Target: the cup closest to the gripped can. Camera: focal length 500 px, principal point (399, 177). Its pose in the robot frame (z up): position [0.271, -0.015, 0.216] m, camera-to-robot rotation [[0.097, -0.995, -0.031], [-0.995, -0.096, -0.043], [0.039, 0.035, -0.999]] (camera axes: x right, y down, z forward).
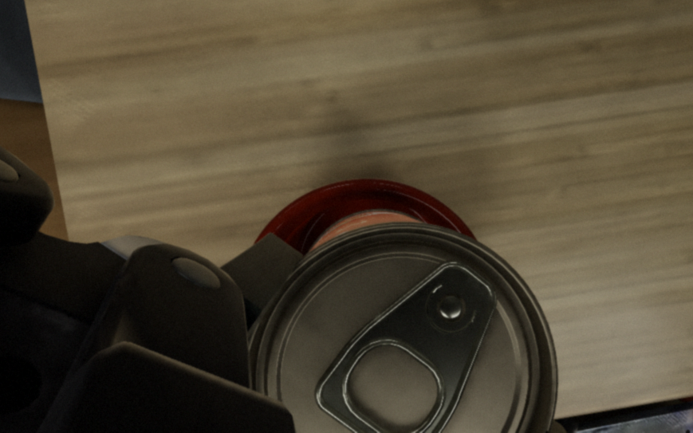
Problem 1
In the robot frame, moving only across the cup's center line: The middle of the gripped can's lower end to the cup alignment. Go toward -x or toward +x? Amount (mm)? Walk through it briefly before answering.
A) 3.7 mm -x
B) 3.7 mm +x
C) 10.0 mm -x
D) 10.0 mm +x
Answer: Move to the right ≈ -3.8 mm, along [0.05, -1.00, 0.00]
Move further from the camera ≈ 9.8 mm, along [-1.00, -0.05, 0.00]
x: -3.8 × 0.05 + 9.8 × -1.0 = -10.0 mm
=> C
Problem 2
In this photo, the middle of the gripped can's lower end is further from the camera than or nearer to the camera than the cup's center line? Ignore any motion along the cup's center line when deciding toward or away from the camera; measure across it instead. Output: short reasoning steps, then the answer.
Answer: Leading end at (379, 288), cup at (367, 309)
Gap along the axis ≈ 8.5 mm
Pushed straight in, it lands at (379, 282)
Its miss has a component of 27.6 px nearer to the camera
Scale that way ≈ 2.81 px/mm
Offset = 27.6 / 2.81 = 9.8 mm
=> nearer
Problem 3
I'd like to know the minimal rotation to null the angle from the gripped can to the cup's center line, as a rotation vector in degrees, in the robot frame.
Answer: [-2, -4, 0]
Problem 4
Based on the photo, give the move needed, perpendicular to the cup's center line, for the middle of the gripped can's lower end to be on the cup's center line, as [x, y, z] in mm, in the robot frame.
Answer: [-10.0, 3.4, 0.0]
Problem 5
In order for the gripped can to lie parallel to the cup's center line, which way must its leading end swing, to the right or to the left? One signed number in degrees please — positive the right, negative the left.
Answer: +3
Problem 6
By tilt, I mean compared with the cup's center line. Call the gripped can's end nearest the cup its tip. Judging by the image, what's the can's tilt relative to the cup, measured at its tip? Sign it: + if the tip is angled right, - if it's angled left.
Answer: -3°
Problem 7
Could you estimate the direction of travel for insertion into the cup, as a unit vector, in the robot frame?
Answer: [0.00, 0.00, -1.00]
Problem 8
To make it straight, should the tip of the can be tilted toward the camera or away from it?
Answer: The tip should be tilted 4° toward the camera.
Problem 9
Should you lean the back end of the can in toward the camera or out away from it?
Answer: away
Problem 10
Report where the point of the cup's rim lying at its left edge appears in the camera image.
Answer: (247, 304)
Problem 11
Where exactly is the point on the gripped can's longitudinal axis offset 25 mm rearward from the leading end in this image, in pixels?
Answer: (383, 304)
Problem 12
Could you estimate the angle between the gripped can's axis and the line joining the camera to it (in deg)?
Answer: 11
